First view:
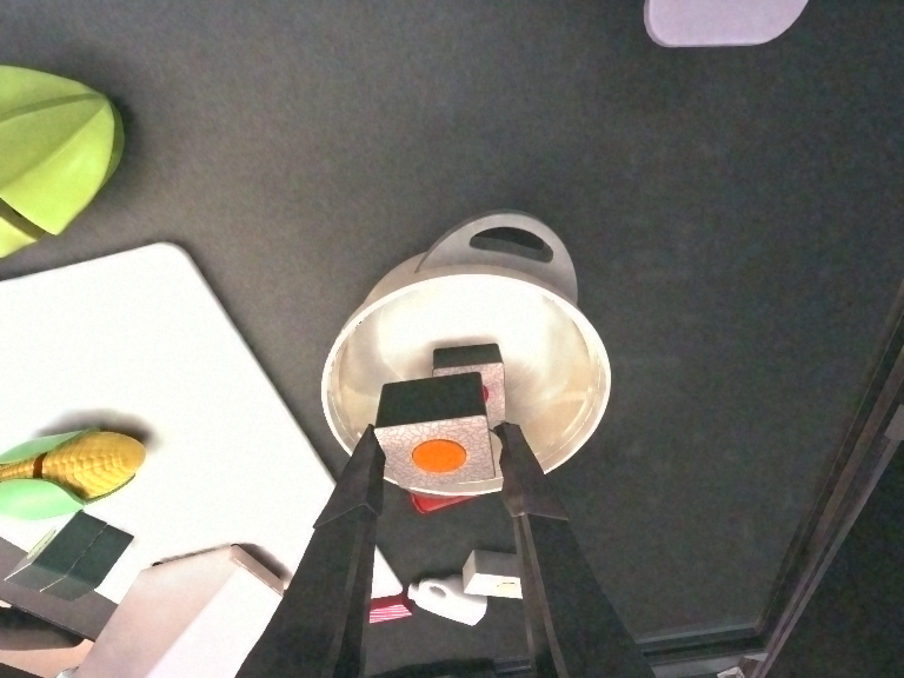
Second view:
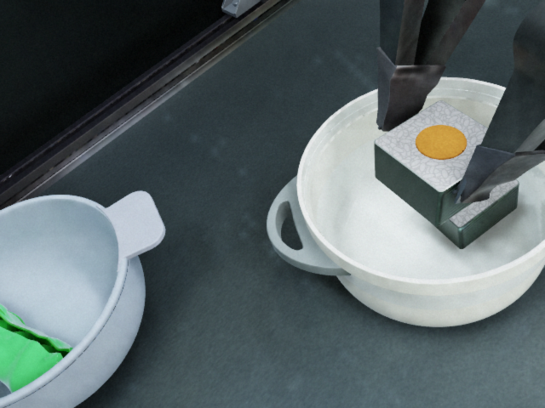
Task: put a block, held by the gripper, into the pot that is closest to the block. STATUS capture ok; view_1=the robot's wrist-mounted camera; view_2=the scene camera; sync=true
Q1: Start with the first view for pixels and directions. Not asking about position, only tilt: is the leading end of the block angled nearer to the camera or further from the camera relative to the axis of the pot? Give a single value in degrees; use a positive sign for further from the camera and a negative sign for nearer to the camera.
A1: -5.8
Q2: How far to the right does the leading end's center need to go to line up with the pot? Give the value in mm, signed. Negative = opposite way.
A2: 11.1
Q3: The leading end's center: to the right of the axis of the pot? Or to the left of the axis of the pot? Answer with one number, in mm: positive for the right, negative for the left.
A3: -11.1
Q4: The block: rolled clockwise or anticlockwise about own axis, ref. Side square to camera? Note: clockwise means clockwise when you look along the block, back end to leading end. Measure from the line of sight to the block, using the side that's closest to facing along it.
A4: Anticlockwise
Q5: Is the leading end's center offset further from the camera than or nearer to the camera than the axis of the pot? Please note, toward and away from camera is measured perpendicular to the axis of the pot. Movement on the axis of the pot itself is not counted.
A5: Nearer
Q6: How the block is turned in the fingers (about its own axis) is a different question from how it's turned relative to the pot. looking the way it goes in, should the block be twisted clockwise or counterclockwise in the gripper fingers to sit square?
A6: clockwise
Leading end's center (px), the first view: (439,408)
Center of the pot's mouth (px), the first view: (467,408)
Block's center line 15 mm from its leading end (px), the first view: (439,441)
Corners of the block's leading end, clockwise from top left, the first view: (381,382), (480,369), (489,431), (404,442)
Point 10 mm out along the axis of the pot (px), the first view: (468,426)
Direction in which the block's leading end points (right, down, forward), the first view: [-0.03, -0.61, 0.79]
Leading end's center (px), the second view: (436,179)
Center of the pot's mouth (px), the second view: (427,165)
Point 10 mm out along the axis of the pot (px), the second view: (427,149)
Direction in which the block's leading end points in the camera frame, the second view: [0.16, 0.65, 0.75]
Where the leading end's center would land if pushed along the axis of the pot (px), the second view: (436,185)
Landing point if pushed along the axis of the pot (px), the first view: (439,403)
